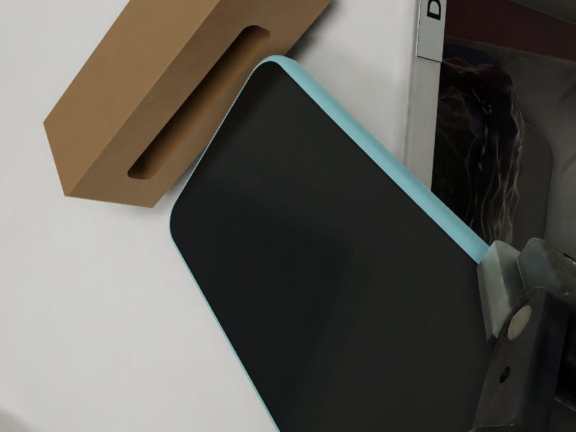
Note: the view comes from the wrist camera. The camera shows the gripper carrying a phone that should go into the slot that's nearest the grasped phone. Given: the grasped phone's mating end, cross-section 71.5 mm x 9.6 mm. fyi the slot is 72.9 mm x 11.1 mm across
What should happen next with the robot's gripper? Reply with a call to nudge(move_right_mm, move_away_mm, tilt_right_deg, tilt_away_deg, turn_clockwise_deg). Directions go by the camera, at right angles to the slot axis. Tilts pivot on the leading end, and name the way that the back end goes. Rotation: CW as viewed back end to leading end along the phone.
nudge(-2.9, -1.9, -7, 12, 1)
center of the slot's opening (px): x=195, y=107
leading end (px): x=220, y=139
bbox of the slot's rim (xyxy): [130, 25, 266, 178]
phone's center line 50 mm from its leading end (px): x=293, y=236
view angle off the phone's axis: 41°
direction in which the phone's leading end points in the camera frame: [-0.49, -0.54, 0.69]
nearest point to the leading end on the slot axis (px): x=210, y=140
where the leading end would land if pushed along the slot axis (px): x=205, y=107
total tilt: 14°
